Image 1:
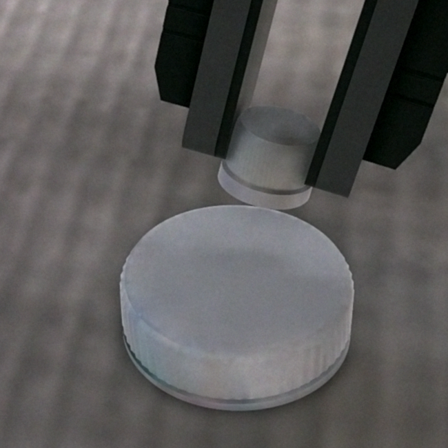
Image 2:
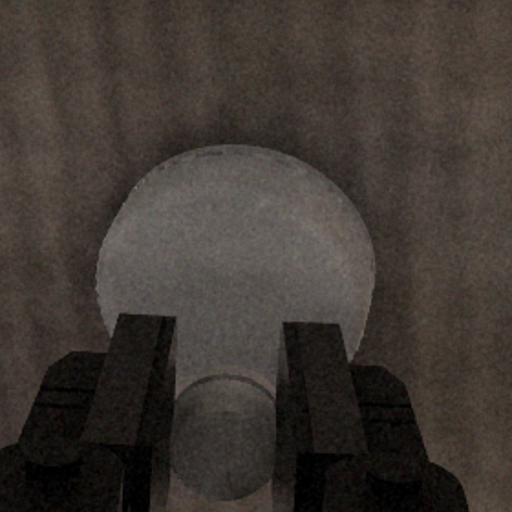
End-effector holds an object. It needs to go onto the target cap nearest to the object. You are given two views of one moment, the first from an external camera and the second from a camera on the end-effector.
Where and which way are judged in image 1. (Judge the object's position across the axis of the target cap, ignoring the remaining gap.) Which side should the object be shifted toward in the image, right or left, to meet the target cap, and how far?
Left, 4.0 mm
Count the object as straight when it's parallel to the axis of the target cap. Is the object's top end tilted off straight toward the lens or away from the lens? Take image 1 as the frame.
Away from the lens, 8 degrees.
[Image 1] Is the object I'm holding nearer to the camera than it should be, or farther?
It's nearer than it should be.
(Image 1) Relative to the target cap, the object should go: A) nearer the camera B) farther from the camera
B
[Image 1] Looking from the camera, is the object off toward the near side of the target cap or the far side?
Near side
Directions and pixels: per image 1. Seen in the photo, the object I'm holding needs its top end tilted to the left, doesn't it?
Yes
